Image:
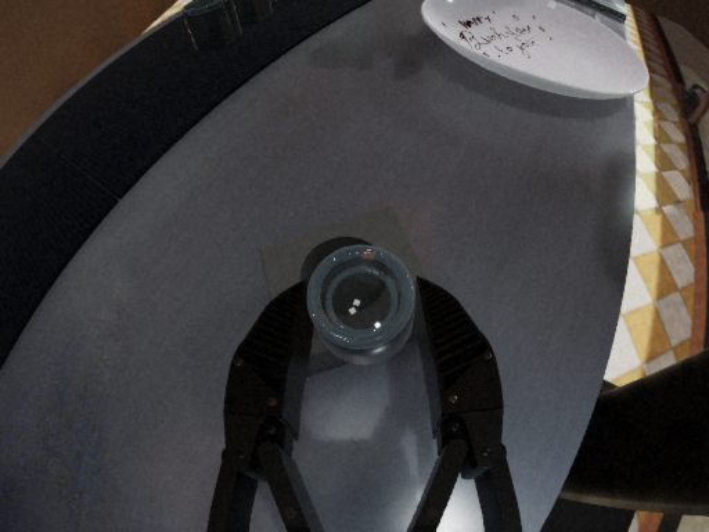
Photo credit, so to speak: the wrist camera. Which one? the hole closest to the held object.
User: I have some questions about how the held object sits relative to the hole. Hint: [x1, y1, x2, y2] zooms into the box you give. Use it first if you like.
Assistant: [210, 180, 520, 490]
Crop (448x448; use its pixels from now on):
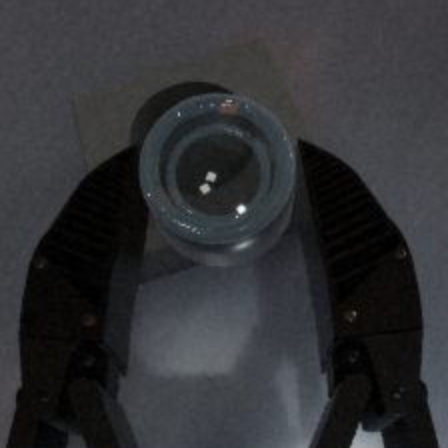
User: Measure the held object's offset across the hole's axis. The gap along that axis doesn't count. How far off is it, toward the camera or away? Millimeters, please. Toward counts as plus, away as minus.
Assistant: +33 mm
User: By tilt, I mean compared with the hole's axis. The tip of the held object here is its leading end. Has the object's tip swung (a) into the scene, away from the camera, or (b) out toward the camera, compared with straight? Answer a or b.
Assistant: a
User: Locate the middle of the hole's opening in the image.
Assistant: [191, 134]
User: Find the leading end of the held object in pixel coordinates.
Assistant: [222, 196]
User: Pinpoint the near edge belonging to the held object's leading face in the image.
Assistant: [236, 265]
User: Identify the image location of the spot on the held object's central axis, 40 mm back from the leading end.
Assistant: [217, 166]
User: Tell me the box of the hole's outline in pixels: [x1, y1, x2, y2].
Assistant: [129, 81, 255, 194]
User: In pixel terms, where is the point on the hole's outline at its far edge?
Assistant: [182, 82]
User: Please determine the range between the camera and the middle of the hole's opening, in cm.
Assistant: 20.7 cm
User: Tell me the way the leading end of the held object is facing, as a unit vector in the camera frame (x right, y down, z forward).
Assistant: [0.06, 0.34, 0.94]
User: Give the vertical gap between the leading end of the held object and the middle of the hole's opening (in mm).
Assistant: 12 mm
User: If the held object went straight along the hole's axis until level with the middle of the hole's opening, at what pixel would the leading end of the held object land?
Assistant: [224, 207]
